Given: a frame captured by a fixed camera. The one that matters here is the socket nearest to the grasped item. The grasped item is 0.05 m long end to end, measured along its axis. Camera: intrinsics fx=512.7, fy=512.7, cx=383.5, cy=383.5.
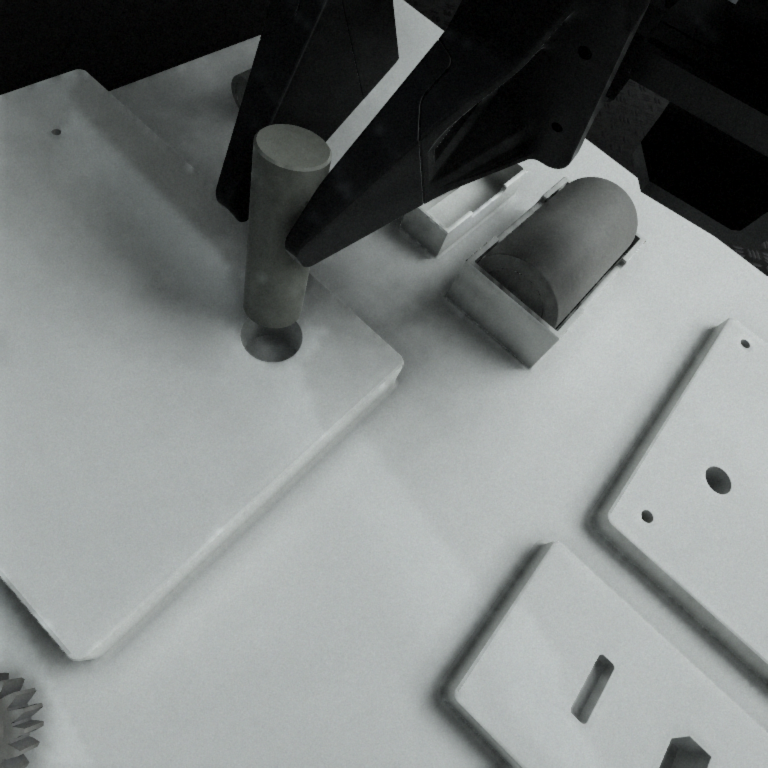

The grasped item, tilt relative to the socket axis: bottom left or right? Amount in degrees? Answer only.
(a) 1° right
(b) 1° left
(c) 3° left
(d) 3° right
c
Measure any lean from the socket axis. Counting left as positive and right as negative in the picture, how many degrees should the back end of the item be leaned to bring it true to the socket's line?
3°
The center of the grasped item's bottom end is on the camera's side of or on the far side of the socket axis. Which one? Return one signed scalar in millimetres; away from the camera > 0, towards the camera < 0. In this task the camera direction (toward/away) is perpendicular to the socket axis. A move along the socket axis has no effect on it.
7.5
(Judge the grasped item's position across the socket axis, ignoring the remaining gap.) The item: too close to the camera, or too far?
Too far
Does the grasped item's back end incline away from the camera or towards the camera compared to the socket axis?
away
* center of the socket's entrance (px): (271, 335)
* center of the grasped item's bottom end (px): (272, 307)
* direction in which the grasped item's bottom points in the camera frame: [-0.26, 0.56, 0.79]
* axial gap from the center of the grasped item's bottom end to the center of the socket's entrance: 2.9 mm
